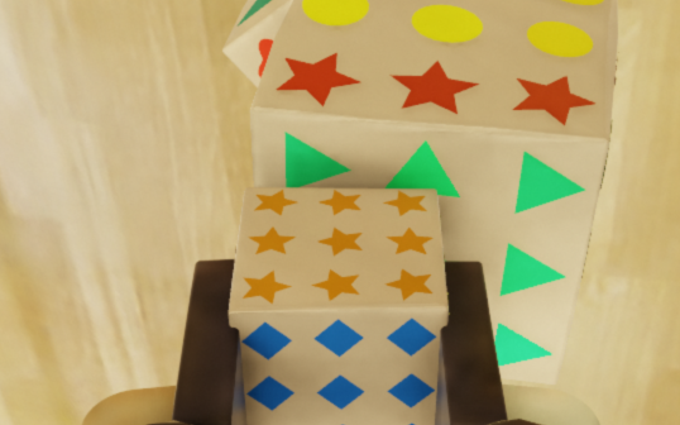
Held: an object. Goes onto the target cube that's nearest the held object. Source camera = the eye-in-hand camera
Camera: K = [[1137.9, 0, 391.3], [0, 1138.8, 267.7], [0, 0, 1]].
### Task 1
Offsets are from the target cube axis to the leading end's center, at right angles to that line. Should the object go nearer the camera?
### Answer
No

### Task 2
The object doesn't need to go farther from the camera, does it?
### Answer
Yes, it does.

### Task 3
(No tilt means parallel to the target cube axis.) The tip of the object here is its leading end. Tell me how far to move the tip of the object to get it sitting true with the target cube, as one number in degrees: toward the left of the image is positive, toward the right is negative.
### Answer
-8.7°

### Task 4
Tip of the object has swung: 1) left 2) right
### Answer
1

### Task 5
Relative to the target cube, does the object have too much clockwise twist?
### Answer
No.

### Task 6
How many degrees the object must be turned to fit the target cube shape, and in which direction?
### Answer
1.5° clockwise

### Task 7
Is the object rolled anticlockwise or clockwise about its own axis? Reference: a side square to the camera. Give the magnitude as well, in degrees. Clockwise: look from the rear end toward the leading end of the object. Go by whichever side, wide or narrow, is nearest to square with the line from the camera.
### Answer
0.7° anticlockwise

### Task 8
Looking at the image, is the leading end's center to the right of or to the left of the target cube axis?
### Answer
Left

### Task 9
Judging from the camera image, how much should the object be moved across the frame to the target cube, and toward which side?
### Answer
12 mm toward the right

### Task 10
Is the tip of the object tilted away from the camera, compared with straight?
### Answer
Yes
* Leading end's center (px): (341, 262)
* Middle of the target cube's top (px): (415, 260)
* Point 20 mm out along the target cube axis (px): (400, 347)
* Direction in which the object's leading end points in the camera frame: [-0.03, -0.61, 0.79]
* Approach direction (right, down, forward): [0.14, -0.68, 0.72]
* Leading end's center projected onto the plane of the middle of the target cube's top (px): (348, 236)
